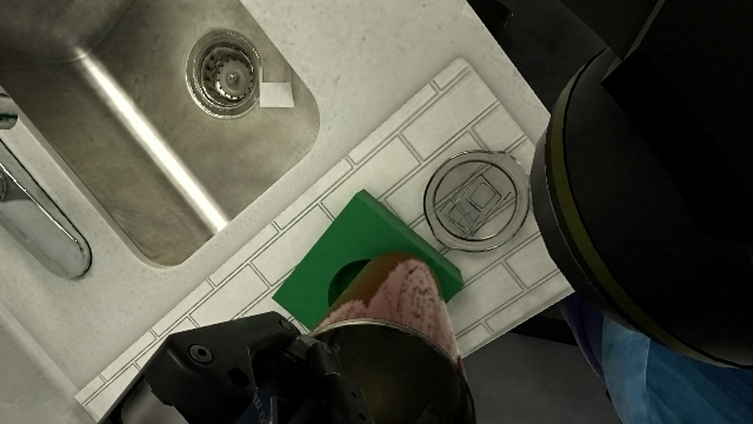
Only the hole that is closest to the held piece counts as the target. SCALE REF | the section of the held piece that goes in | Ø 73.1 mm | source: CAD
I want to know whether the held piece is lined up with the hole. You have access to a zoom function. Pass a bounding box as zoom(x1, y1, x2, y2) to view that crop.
zoom(260, 114, 570, 424)
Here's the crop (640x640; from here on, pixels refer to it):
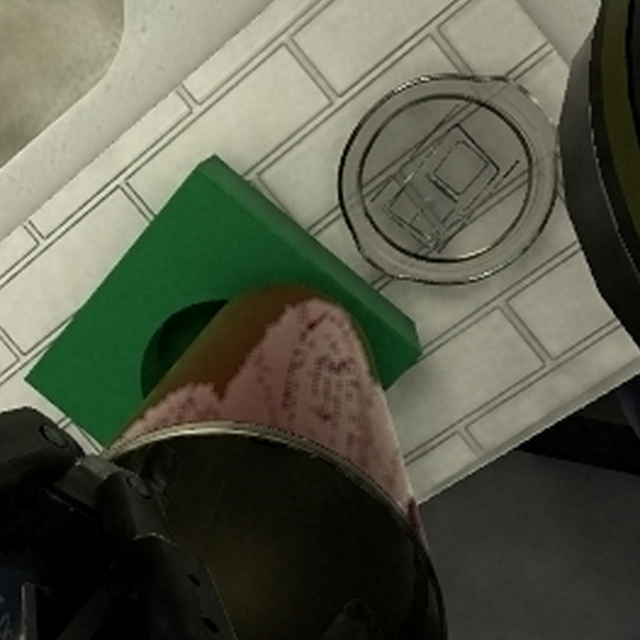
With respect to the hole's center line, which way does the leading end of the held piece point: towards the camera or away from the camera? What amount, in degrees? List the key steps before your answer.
Leading end at (285, 366)
50 mm back along its center line: (273, 423)
If it were straight, that would be at (273, 427)
The difference has a component of 3.9 px towards the camera
At about 2.75 px/mm, that's 3.9 / 2.75 = 1.4 mm
Its rear end leans asin(1.4 / 50) = 2° that way, so its leading end points away from the camera
So: Away, 2 deg
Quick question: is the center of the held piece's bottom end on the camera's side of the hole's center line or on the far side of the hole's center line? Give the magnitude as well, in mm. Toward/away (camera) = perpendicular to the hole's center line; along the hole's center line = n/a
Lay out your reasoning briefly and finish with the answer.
Leading end at (285, 366), hole at (225, 384)
Gap along the axis ≈ 8.2 mm
Pushed straight in, it lands at (287, 358)
Its miss has a component of 43.7 px towards the camera
Scale that way ≈ 2.23 px/mm
Offset = 43.7 / 2.23 = 19.6 mm
So: Camera's side, 19.6 mm
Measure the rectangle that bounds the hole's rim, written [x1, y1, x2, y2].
[140, 300, 313, 465]
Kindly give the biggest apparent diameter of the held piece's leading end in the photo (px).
173 px
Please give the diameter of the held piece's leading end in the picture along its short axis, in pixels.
161 px
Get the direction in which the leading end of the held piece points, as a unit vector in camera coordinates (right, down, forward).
[0.14, -0.15, 0.98]
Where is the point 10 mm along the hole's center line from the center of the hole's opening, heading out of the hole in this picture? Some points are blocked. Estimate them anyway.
(221, 395)
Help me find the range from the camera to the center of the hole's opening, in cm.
30.8 cm
